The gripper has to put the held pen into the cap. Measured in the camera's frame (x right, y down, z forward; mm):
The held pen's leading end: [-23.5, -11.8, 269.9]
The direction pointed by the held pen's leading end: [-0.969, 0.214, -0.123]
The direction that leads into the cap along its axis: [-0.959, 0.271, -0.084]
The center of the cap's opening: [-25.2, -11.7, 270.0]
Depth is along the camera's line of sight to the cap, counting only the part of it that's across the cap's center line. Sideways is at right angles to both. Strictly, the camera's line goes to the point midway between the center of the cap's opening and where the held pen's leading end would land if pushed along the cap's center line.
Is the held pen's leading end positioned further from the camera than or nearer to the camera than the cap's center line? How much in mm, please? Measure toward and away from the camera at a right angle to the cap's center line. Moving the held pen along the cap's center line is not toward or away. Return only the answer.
0.3 mm nearer
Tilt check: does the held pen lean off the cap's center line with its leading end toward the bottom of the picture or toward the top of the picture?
Up
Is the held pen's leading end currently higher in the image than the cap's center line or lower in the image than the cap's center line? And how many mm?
0.4 mm lower
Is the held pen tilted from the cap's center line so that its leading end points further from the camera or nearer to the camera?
Nearer
